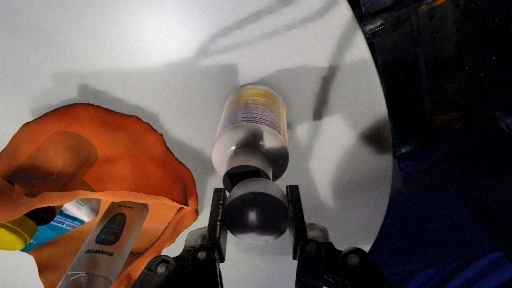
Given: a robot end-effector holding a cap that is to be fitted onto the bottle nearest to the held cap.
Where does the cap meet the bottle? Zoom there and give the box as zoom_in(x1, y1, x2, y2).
zoom_in(200, 120, 320, 240)
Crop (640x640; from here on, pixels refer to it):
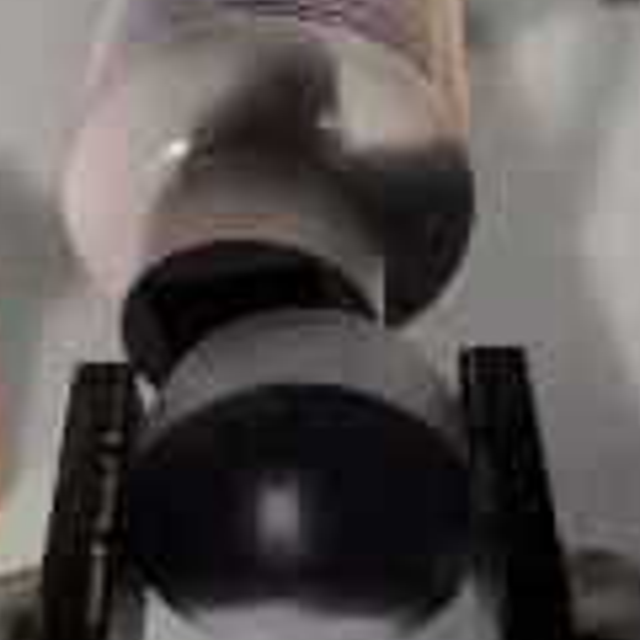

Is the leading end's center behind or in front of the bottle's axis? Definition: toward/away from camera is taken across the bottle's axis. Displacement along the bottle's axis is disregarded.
Behind

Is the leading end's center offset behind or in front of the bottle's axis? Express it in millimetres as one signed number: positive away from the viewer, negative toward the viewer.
7.5

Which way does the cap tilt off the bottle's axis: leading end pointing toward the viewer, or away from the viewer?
Away
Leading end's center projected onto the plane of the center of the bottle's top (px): [310, 385]
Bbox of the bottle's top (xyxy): [120, 240, 380, 425]
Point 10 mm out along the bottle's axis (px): [242, 400]
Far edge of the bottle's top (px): [244, 425]
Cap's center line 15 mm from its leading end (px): [304, 521]
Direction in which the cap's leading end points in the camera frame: [0.03, -0.43, 0.90]
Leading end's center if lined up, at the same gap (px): [244, 386]
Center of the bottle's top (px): [250, 337]
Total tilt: 11 degrees
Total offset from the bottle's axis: 11.0 mm
